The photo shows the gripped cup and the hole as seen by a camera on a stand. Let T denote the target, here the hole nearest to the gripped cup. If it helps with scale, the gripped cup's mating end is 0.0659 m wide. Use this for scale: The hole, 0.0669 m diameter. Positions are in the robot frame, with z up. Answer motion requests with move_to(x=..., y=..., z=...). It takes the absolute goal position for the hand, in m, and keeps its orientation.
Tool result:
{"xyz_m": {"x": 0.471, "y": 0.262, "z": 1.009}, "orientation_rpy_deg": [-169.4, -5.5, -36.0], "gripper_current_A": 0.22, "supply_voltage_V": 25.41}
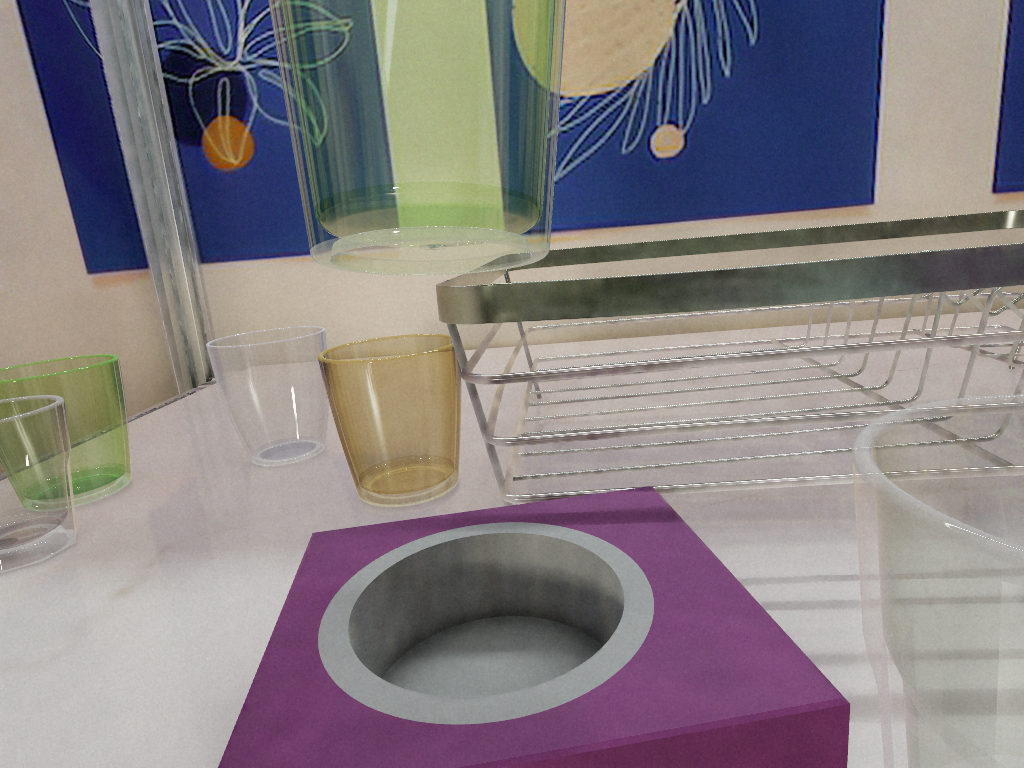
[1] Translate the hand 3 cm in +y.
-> move_to(x=0.471, y=0.292, z=1.009)

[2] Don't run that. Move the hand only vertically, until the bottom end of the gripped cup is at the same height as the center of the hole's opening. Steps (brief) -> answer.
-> Now at {"x": 0.471, "y": 0.262, "z": 1.009}
Move by {"x": 0.000, "y": 0.000, "z": -0.082}
x: 0.471 + 0.000 = 0.471
y: 0.262 + 0.000 = 0.262
z: 1.009 - 0.082 = 0.927
Final answer: move_to(x=0.471, y=0.262, z=0.927)
